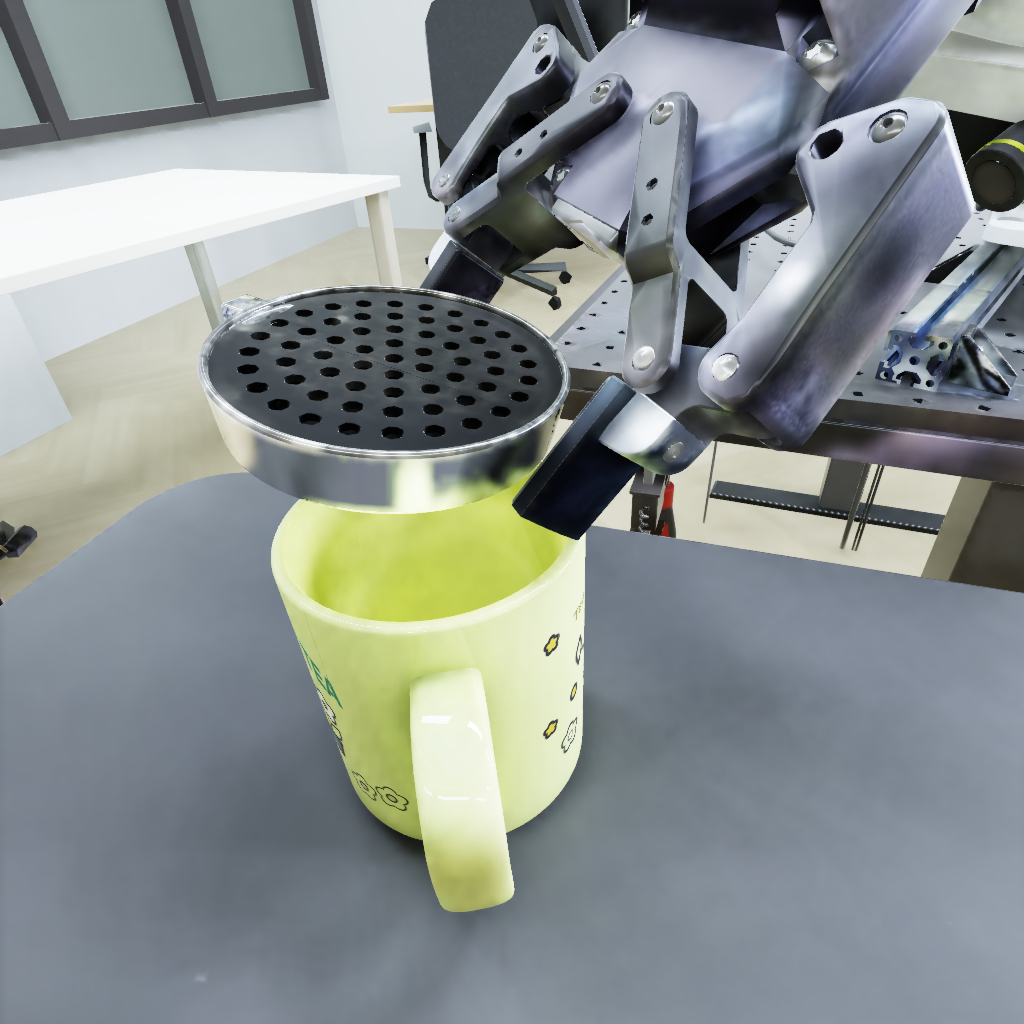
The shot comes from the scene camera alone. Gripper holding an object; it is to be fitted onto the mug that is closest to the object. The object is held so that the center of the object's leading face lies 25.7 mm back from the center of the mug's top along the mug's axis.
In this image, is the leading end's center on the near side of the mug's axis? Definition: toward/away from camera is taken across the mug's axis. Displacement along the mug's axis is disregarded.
no
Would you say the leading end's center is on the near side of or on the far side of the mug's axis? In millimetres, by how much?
far side, 13.4 mm
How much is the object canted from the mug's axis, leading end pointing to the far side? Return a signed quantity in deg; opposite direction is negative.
5.4
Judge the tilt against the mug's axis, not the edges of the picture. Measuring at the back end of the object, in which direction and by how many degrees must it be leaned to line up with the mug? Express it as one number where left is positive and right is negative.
+9.2°
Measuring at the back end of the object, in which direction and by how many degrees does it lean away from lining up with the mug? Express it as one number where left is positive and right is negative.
-9.2°
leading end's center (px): x=394, y=414
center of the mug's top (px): x=430, y=517
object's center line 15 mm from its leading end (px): x=394, y=363
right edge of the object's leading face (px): x=548, y=413
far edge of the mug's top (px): x=415, y=442
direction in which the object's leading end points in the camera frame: [-0.12, 0.77, 0.62]
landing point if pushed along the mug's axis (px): x=408, y=493
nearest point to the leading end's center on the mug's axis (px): x=416, y=435
